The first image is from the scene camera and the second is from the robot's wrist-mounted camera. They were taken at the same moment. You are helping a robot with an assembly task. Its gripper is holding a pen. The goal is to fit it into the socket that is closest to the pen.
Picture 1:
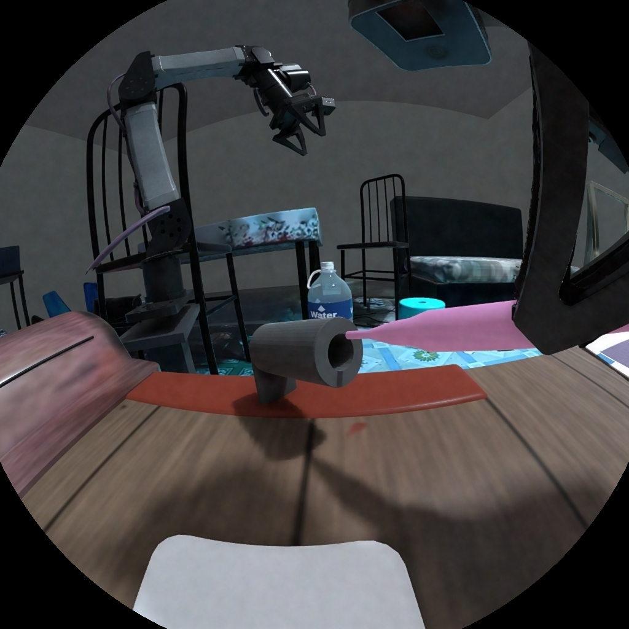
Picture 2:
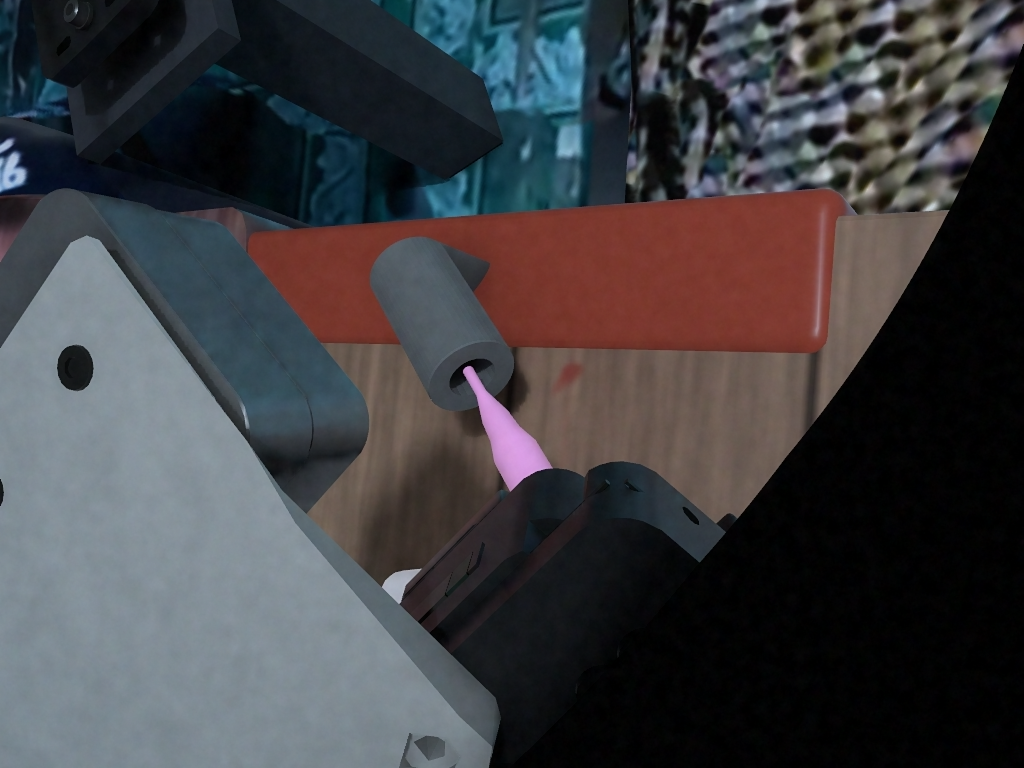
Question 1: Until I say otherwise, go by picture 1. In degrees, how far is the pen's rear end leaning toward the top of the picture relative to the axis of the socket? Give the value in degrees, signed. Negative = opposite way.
0.7

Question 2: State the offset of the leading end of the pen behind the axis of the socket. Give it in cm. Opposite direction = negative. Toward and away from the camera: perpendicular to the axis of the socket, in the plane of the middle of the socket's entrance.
0.08

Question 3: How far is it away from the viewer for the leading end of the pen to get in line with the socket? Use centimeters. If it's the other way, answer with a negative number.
-0.08

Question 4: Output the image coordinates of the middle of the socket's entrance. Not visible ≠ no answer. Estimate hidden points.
x=341, y=352

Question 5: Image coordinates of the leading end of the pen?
x=348, y=335

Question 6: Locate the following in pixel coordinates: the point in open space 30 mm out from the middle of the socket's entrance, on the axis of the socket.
x=422, y=354

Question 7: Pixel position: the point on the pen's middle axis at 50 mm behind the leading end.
x=503, y=325

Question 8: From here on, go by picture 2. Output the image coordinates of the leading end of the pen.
x=468, y=370

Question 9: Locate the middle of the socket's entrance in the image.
x=472, y=377

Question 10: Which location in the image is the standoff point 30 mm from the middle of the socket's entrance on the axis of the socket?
x=520, y=458

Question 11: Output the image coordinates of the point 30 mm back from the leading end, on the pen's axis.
x=515, y=452

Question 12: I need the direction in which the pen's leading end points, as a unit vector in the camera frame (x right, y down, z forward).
[-0.41, -0.66, 0.63]

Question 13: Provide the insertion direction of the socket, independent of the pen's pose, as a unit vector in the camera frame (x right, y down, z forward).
[-0.42, -0.66, 0.62]

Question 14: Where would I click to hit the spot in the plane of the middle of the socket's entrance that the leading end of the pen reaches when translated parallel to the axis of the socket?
x=464, y=364

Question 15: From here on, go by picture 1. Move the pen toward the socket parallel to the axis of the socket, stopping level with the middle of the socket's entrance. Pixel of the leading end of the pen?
x=343, y=335
